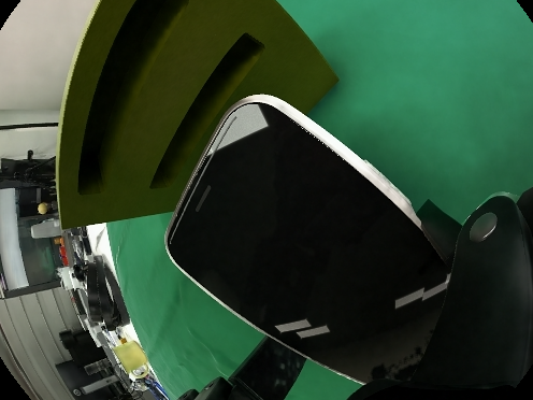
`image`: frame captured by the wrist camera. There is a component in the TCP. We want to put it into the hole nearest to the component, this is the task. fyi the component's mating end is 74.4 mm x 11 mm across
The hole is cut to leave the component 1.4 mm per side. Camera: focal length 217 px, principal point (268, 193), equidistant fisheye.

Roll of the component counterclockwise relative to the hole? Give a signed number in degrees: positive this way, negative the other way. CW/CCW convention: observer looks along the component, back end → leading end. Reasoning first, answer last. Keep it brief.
Across its leading end, its midline runs from (168, 233) to (238, 100)
Matched to the hole, that would run from (170, 232) to (236, 100)
So it's rolled about 2° clockwise
=> -2
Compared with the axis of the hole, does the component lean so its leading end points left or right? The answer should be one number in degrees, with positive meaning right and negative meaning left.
-17
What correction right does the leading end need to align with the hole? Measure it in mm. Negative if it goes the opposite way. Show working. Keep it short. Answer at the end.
Leading end at (194, 178), hole at (196, 123)
Gap along the axis ≈ 20.1 mm
Pushed straight in, it lands at (173, 140)
Its miss has a component of 28.2 px left
Scale that way ≈ 2.59 px/mm
Offset = 28.2 / 2.59 = 10.9 mm
=> +10.9
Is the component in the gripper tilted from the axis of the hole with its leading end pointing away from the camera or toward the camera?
Toward
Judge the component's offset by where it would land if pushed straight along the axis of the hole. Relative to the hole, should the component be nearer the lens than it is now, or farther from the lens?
Nearer
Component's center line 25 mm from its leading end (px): (250, 226)
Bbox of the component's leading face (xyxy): [162, 100, 241, 237]
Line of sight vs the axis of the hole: 47°
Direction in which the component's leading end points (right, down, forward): [-0.78, -0.62, 0.06]
